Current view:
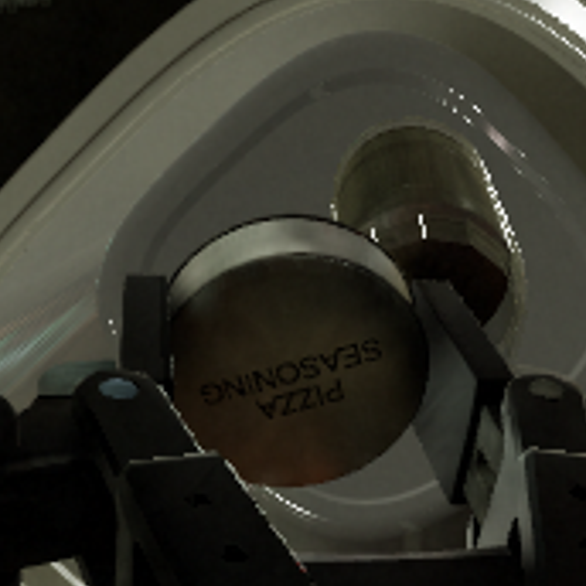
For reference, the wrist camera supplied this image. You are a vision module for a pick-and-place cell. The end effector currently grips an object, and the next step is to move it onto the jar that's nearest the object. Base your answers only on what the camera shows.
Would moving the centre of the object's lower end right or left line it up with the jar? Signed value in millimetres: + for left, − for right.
-25.7
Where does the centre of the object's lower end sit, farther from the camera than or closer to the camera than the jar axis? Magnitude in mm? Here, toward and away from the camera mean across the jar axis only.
8.4 mm closer
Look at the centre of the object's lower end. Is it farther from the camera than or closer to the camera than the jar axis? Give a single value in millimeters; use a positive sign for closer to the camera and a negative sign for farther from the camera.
+8.4
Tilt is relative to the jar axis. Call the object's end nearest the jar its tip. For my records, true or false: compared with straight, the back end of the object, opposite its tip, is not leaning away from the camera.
False
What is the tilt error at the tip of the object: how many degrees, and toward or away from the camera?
4° toward the camera
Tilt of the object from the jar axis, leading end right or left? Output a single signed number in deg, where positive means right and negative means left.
-9
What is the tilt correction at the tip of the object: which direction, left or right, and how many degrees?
Right, 9°
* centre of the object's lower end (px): (287, 335)
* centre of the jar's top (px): (430, 324)
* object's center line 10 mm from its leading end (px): (292, 365)
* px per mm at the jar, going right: 5.2
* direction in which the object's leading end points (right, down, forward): [0.06, -0.42, 0.91]
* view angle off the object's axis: 30 degrees
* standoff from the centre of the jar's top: 21.7 mm
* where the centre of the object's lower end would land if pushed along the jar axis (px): (295, 284)
